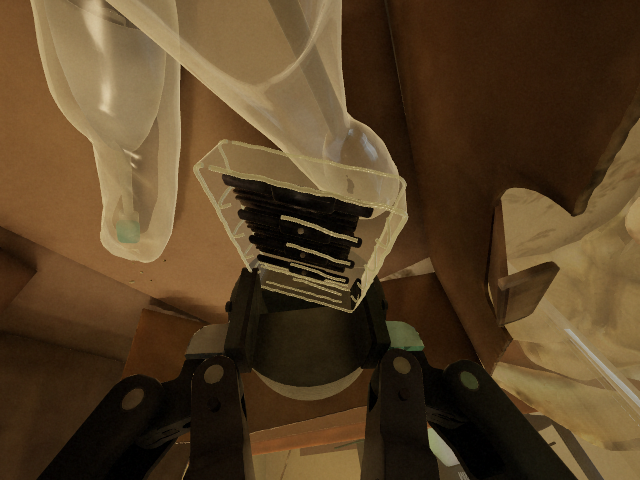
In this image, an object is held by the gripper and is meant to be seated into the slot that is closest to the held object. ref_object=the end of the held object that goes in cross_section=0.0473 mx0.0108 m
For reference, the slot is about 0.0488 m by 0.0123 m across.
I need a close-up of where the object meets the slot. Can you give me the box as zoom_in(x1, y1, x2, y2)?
zoom_in(180, 60, 450, 330)
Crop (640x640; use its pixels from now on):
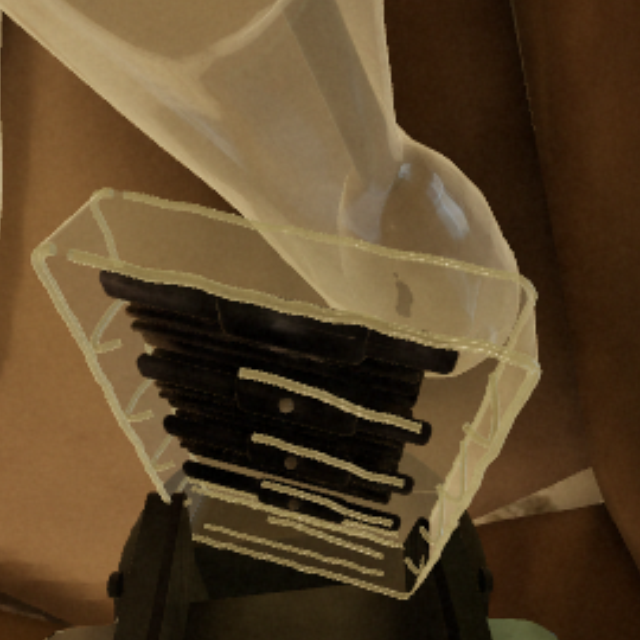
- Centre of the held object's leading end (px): [303, 545]
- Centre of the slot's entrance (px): [303, 562]
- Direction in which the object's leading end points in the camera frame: [-0.03, 0.51, 0.86]
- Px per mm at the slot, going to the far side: 4.3
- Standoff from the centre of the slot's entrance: 7.4 mm
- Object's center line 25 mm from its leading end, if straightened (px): [298, 473]

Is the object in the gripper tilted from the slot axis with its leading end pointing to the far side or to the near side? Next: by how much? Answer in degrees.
9.6° to the far side

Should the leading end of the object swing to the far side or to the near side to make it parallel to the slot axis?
Near side

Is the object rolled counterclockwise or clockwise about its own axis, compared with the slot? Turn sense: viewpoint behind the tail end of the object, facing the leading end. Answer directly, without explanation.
Clockwise

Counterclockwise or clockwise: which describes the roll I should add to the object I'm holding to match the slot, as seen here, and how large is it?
Counterclockwise, 22.1°.

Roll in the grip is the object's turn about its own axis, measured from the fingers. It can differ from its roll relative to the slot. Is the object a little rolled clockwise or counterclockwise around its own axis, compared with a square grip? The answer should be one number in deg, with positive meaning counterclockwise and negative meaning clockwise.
-17.7
